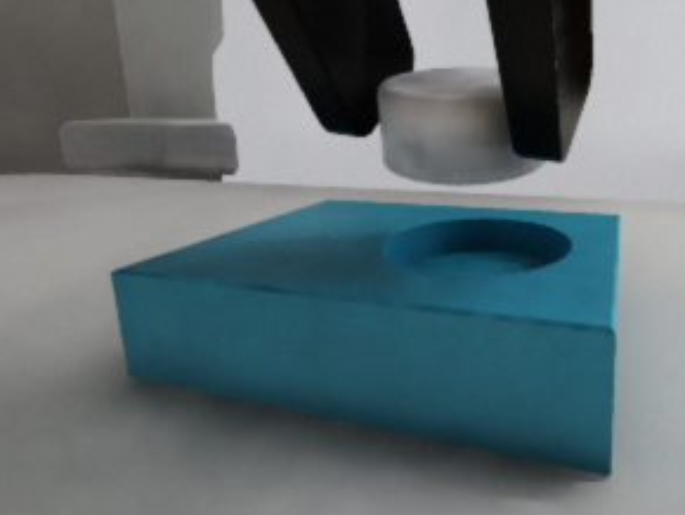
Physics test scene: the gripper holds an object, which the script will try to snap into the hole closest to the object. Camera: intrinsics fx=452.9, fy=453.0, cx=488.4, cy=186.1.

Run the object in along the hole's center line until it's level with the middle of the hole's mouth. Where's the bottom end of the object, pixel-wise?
[467, 241]

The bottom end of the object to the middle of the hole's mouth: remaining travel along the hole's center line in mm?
15.9 mm

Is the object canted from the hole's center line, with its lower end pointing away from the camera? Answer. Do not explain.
yes

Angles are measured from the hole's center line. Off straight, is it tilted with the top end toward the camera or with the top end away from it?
Top toward

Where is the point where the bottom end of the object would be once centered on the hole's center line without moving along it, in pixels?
[476, 152]

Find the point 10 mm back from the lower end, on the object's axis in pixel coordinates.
[464, 94]

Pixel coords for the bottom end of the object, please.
[465, 152]

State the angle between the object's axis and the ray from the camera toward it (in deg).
70 degrees

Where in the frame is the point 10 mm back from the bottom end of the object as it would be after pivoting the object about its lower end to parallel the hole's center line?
[464, 93]

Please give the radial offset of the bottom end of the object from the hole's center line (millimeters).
1.8 mm
